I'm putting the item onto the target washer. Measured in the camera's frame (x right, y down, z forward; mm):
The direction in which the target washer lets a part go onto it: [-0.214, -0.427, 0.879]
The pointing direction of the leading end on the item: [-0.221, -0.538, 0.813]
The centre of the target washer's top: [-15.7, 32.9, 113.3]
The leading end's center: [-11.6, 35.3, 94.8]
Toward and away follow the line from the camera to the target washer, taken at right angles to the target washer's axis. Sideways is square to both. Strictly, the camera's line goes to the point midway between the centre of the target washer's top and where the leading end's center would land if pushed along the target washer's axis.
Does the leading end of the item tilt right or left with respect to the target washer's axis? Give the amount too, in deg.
0°
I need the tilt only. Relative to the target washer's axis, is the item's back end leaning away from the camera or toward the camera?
Away
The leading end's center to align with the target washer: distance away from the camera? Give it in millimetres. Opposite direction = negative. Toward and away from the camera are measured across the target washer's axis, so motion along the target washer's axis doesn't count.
6
